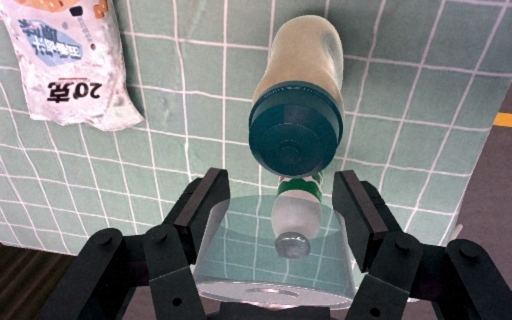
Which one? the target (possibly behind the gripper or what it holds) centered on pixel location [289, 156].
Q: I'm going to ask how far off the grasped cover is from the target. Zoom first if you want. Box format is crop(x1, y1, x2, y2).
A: crop(130, 90, 360, 320)
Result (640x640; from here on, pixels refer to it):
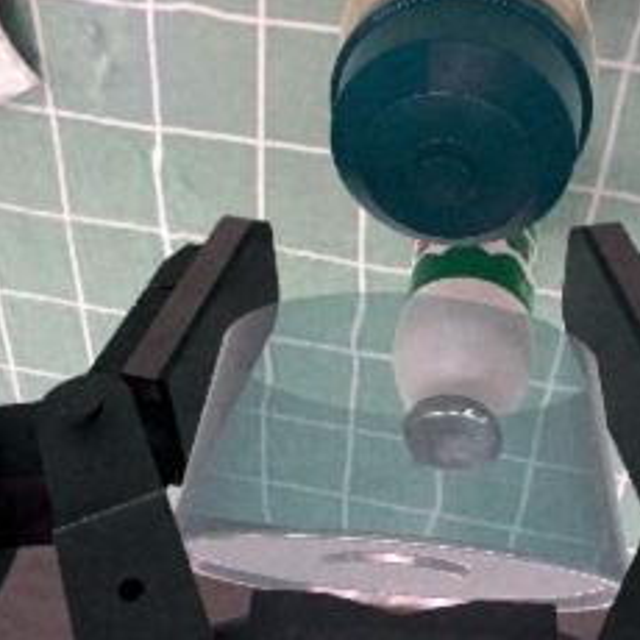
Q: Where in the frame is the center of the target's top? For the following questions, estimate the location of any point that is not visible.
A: (444, 184)
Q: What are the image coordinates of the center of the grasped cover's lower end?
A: (407, 364)
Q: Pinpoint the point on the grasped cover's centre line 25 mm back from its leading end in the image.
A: (394, 569)
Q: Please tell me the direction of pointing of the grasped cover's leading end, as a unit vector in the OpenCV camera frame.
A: [0.09, -0.88, 0.47]
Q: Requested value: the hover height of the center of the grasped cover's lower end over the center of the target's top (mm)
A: 43.0 mm
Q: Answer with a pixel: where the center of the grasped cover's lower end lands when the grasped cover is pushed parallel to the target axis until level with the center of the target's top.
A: (442, 176)
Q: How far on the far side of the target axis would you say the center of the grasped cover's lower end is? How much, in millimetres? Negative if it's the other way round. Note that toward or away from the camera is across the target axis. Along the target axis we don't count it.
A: -1.6
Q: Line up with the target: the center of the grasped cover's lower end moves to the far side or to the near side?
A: Far side
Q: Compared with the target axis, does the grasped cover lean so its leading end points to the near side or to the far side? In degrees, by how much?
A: Near side, 25°
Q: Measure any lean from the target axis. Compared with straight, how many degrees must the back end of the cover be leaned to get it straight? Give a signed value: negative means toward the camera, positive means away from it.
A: -25°
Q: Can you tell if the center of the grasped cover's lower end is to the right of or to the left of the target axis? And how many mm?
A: Left, 0.5 mm
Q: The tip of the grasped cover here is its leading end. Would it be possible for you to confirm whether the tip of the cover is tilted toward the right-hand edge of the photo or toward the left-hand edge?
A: It is tilted toward the left-hand edge.
